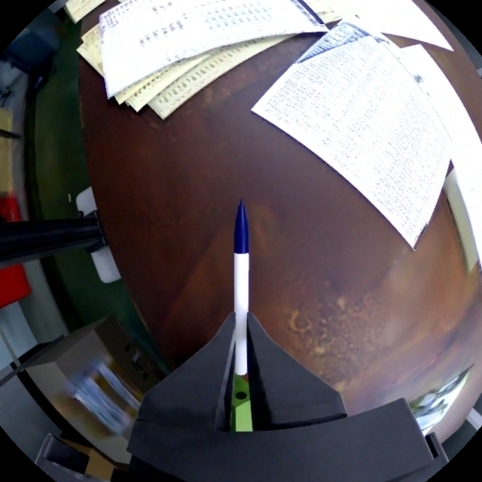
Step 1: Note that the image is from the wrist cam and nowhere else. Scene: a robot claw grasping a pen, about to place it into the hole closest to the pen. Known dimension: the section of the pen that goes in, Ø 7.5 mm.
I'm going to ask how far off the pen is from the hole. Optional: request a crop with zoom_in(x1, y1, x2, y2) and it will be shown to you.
zoom_in(180, 330, 280, 430)
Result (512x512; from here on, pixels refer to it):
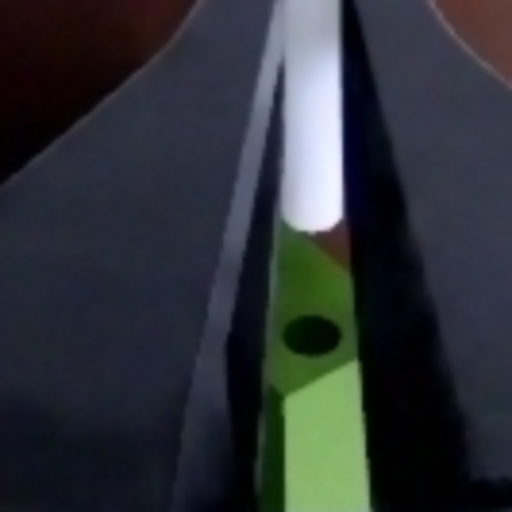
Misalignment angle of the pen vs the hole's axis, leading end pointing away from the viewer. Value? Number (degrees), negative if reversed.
+0.5
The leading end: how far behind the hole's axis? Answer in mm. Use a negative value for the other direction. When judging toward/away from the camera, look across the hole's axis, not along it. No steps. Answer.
-2
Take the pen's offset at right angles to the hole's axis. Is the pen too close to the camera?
Yes.
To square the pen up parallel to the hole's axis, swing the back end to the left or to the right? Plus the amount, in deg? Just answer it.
0.3° right
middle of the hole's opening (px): (311, 335)
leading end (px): (312, 212)
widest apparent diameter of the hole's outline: 60 px
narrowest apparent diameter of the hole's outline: 41 px
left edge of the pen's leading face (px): (282, 212)
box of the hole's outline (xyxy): [281, 315, 341, 356]
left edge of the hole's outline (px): (281, 335)
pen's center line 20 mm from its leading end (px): (312, 93)
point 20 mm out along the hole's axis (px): (312, 242)
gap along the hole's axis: 27 mm
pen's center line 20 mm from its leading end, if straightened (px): (313, 92)
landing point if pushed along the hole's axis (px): (310, 343)
